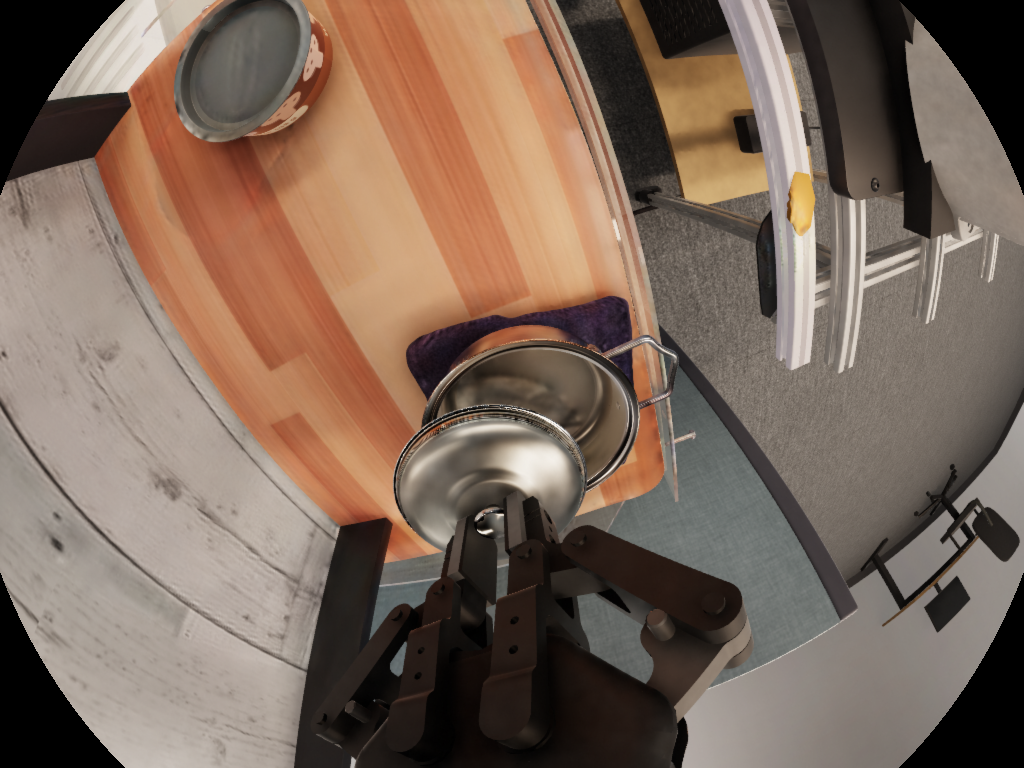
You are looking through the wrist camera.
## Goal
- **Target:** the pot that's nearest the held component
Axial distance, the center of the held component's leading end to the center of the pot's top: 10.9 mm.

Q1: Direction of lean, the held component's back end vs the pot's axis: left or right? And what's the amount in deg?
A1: Right, 3 degrees
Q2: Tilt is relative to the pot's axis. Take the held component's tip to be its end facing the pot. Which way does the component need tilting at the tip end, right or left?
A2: Right
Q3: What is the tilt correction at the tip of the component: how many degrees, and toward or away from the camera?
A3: 11° toward the camera
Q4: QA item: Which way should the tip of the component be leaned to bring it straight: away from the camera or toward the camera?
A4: The tip should be leaned 11° toward the camera.
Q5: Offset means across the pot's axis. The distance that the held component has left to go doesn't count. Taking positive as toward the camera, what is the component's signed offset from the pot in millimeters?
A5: -22.1 mm
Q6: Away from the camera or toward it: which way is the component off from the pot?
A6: away
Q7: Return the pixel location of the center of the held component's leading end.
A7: (491, 492)
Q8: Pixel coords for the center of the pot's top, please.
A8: (532, 437)
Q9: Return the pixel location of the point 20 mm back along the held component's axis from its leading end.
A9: (494, 521)
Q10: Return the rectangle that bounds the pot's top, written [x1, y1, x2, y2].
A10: [424, 341, 634, 504]
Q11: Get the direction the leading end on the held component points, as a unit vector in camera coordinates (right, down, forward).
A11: [-0.10, -0.37, 0.92]
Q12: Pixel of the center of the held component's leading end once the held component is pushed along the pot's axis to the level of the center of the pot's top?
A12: (490, 475)
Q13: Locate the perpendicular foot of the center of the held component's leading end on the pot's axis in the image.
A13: (535, 454)
